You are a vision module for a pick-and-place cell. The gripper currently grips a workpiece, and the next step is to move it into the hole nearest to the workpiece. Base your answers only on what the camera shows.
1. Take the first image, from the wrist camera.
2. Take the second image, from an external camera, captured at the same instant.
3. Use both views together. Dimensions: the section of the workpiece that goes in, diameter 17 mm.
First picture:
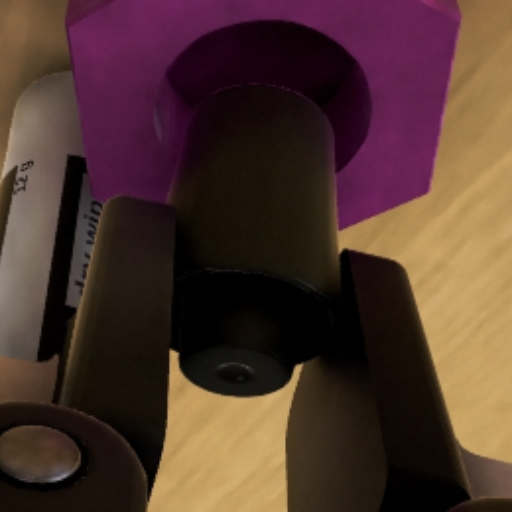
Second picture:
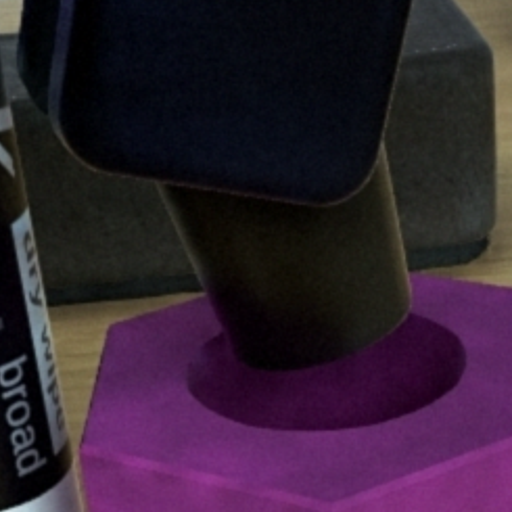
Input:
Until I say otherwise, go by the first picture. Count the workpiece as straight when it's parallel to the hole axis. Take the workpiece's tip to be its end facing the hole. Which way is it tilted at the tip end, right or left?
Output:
right

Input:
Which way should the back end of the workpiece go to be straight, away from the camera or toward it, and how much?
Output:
Toward the camera, 11 degrees.

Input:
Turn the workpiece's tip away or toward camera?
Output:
away

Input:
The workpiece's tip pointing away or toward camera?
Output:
toward
